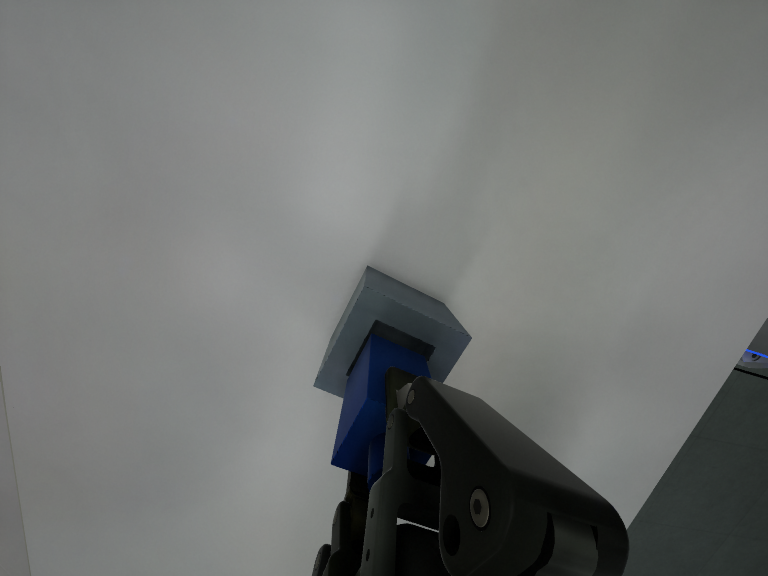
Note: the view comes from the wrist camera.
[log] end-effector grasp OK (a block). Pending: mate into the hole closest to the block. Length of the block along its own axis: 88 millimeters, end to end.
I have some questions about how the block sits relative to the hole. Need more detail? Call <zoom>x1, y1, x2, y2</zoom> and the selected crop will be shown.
<zoom>300, 260, 470, 430</zoom>
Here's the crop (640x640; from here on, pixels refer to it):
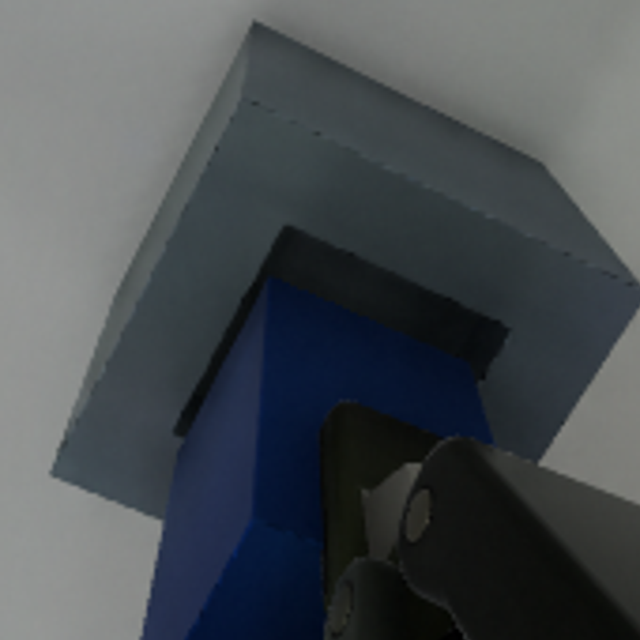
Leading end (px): [321, 408]
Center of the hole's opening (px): [341, 382]
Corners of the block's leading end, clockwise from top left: [269, 274], [470, 362], [369, 533], [176, 454]
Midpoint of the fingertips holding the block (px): [324, 552]
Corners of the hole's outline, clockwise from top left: [284, 223], [514, 329], [392, 526], [170, 434]
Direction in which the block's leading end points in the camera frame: [-0.02, -0.27, 0.96]
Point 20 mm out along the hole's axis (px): [347, 441]
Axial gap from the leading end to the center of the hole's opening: 0.001 m
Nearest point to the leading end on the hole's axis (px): [341, 384]
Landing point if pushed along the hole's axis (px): [321, 407]

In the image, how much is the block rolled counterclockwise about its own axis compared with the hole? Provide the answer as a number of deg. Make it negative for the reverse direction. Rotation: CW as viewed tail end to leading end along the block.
1.0

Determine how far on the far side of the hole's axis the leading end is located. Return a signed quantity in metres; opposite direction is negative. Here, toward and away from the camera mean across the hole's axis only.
0.005

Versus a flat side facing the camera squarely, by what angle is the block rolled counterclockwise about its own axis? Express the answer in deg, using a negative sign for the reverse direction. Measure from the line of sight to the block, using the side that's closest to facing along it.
-28.2

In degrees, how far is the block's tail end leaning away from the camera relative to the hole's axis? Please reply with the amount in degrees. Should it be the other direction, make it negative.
0.1

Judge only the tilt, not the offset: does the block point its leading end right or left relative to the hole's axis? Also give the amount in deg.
Right, 1.0 degrees
